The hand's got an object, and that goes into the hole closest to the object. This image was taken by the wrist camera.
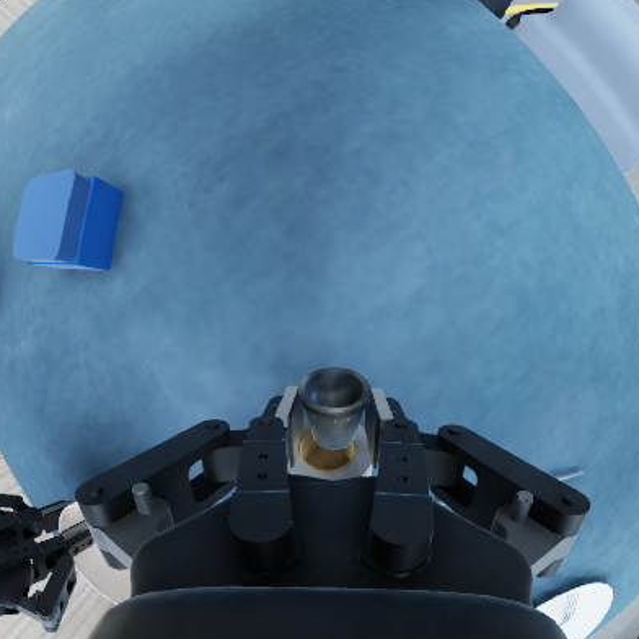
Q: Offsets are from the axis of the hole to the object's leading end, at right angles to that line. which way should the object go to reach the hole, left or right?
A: left
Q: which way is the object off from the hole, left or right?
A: right
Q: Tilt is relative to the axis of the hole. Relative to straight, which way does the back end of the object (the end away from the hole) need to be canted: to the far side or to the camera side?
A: Camera side
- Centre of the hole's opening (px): x=326, y=448
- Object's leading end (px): x=334, y=435
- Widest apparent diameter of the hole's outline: 54 px
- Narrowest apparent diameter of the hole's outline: 42 px
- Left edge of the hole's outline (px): x=300, y=447
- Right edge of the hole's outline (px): x=353, y=448
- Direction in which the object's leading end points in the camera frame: [-0.03, 0.87, 0.50]
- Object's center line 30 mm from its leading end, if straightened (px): x=334, y=392
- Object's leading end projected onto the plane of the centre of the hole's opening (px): x=333, y=448
